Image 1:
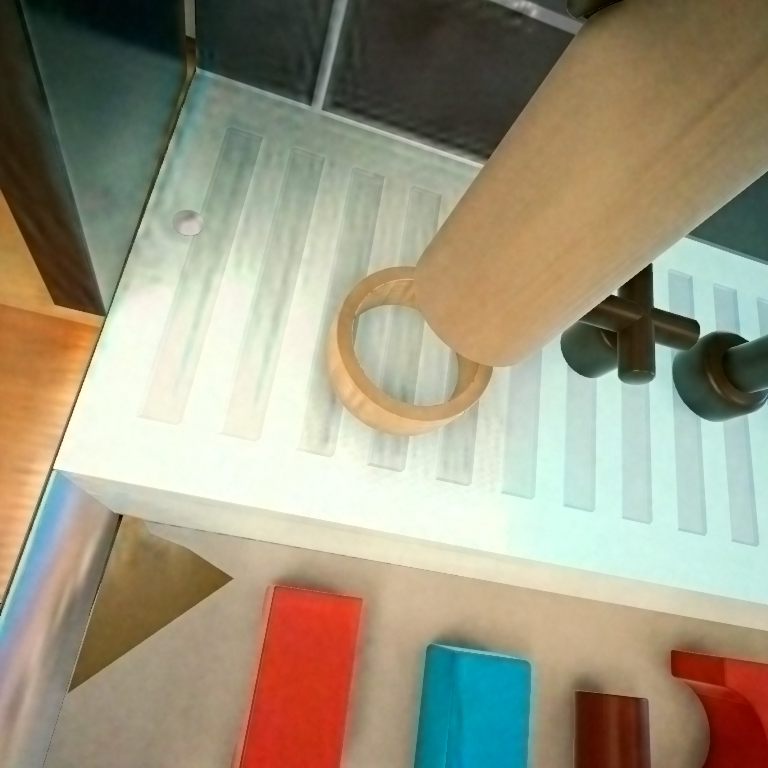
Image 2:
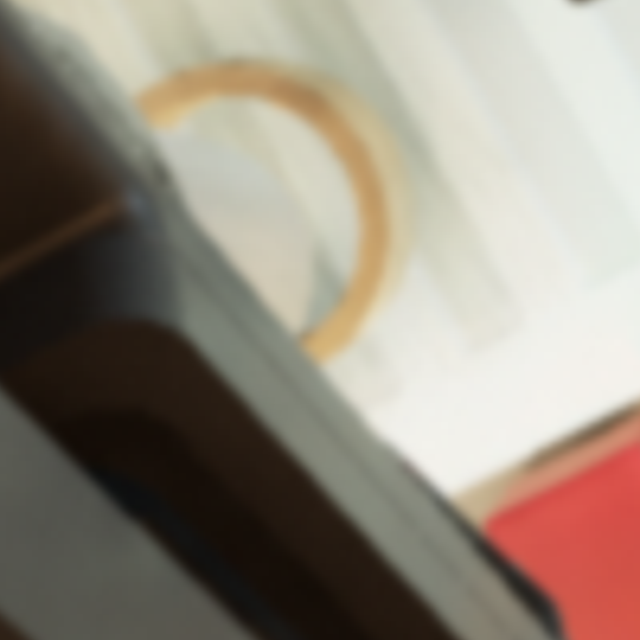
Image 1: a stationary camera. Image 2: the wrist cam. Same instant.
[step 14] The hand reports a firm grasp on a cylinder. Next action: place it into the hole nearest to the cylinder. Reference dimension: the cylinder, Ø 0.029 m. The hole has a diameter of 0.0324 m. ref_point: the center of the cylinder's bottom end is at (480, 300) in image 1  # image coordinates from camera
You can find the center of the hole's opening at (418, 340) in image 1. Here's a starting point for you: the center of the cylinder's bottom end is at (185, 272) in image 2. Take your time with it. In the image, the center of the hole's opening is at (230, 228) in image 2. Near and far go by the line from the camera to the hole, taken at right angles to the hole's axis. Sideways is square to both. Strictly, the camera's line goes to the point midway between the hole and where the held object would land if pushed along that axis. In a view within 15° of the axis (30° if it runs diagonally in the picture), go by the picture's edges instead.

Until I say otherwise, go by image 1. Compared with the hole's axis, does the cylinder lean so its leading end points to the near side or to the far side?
near side
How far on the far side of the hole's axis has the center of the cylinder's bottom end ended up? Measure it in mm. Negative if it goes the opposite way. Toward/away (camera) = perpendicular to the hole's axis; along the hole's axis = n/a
-0.9
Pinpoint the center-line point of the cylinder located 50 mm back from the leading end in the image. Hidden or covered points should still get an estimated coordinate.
(689, 80)
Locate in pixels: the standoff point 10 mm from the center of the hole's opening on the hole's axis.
(433, 323)
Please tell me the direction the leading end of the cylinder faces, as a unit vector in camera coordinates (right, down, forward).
[-0.37, 0.42, 0.83]
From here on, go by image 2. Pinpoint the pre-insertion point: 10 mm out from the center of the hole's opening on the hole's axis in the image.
(204, 238)
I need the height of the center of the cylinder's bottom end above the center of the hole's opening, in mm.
28.9 mm
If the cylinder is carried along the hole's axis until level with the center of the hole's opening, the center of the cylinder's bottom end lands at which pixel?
(261, 237)
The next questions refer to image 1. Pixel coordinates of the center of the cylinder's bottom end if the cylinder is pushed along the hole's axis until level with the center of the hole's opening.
(428, 354)
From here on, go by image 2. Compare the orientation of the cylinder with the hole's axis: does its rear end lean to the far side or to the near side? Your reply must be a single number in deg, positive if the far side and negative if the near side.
-3.9
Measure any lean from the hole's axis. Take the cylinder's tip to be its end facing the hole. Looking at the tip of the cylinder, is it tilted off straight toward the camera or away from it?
Away
